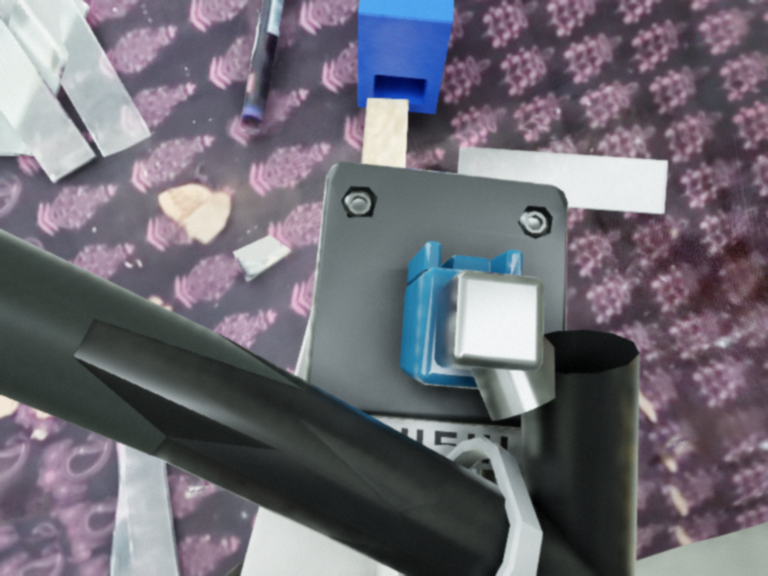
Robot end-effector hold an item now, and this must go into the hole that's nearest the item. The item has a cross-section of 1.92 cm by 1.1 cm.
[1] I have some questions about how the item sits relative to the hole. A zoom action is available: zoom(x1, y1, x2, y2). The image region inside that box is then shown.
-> zoom(290, 60, 430, 200)
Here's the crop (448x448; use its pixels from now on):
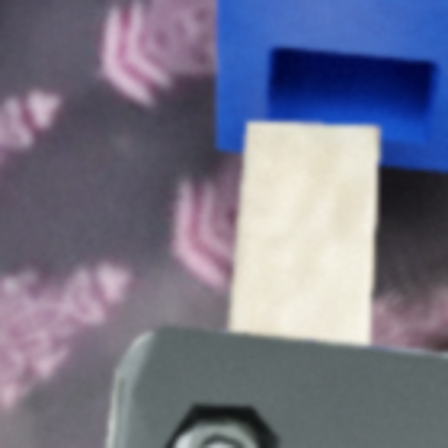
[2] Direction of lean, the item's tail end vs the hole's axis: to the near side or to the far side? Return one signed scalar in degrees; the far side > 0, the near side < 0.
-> -1
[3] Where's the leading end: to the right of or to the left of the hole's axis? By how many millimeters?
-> left, 4.8 mm
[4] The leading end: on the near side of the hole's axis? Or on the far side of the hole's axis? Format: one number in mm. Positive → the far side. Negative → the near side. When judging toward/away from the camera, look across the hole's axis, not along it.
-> 8.1
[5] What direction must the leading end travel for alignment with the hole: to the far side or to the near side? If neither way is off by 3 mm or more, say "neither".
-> near side
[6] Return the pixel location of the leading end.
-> (313, 148)
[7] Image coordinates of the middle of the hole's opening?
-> (351, 96)
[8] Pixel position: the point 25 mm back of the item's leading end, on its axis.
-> (303, 284)
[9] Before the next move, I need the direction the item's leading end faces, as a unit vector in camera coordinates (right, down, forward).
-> [0.06, -0.91, 0.42]
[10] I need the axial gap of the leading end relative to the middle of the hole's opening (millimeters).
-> 2.9 mm
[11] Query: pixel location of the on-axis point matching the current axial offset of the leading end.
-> (349, 111)
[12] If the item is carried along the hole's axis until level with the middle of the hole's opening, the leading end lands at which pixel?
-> (314, 132)
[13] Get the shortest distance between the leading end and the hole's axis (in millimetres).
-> 9.4 mm
